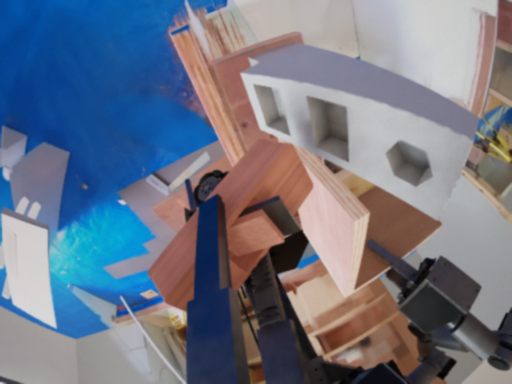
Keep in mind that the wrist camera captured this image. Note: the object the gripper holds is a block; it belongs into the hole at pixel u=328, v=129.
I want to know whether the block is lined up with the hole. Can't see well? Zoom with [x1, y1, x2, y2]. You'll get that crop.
[50, 50, 350, 350]
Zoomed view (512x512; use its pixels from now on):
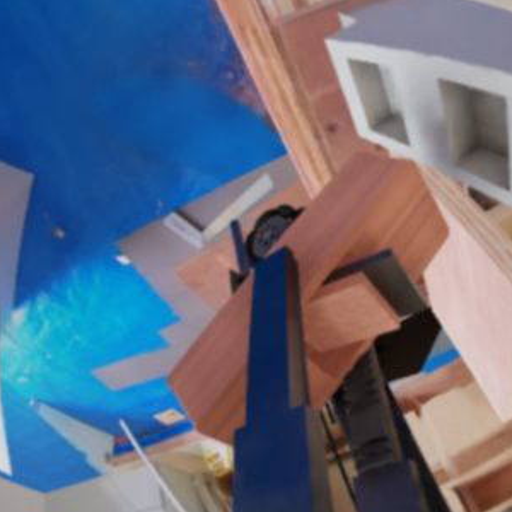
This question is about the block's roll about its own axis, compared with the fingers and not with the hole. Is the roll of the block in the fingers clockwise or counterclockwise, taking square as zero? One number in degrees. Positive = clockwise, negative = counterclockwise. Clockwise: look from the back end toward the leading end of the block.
2
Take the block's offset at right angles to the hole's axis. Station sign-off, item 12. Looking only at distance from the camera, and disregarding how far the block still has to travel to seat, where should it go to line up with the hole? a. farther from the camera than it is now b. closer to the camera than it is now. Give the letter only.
b
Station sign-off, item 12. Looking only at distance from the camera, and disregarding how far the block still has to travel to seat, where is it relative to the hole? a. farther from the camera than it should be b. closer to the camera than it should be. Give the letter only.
a
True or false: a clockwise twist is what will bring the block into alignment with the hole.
True
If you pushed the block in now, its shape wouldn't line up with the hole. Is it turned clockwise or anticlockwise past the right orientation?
It's turned anticlockwise past it.
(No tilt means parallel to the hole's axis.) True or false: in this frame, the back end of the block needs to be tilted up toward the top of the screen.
True
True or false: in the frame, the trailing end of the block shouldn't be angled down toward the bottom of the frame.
True
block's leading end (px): (404, 191)
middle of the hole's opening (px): (475, 135)
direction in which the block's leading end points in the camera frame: [0.60, -0.75, 0.27]
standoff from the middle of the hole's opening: 26 mm
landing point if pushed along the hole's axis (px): (448, 155)
